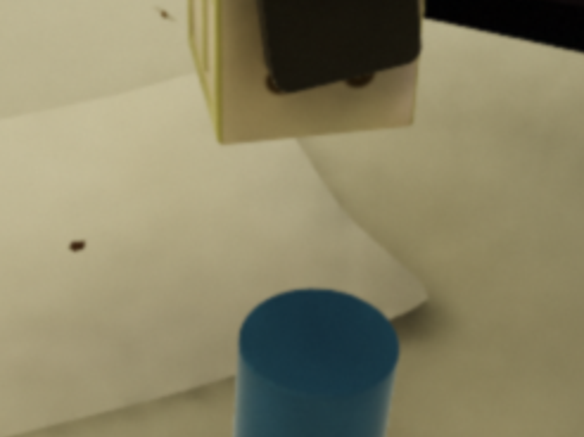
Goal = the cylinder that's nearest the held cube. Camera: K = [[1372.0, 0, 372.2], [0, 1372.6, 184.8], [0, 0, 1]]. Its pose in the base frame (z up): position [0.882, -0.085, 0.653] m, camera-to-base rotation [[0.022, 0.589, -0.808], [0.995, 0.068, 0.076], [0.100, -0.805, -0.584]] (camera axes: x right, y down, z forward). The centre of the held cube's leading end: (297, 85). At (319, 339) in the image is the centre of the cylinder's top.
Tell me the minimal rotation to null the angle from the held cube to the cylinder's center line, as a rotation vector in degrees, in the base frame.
[-1, -1, 0]

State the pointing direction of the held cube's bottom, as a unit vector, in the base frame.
[-0.01, 0.02, -1.00]

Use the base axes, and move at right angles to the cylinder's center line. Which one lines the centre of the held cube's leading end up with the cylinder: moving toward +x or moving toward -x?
+x

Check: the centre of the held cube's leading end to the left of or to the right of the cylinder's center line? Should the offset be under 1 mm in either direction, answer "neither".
left

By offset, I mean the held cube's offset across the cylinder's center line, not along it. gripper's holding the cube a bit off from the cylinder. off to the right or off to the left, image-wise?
to the left
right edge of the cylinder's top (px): (400, 346)
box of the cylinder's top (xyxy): [238, 286, 400, 396]
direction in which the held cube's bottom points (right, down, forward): [-0.08, 0.80, 0.60]
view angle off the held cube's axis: 57 deg
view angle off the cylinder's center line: 48 deg
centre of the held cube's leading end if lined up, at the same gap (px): (344, 98)
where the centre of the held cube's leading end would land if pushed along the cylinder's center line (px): (277, 326)
